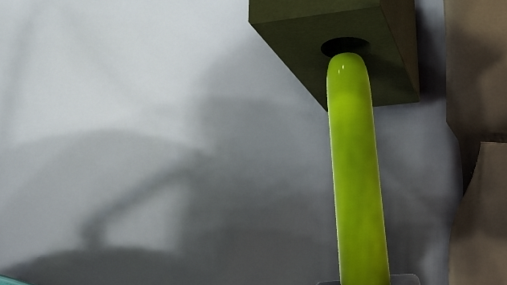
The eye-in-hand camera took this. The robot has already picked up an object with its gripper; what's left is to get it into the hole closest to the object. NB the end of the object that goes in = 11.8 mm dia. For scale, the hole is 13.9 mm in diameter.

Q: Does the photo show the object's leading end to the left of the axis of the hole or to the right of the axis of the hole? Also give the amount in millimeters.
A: 0 mm
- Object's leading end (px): (345, 57)
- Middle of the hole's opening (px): (346, 48)
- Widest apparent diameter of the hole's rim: 52 px
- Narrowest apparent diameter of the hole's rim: 23 px
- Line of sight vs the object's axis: 65°
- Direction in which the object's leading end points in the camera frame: [-0.09, -0.95, 0.31]
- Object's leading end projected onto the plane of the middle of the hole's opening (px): (345, 53)
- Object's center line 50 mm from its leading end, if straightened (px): (349, 242)
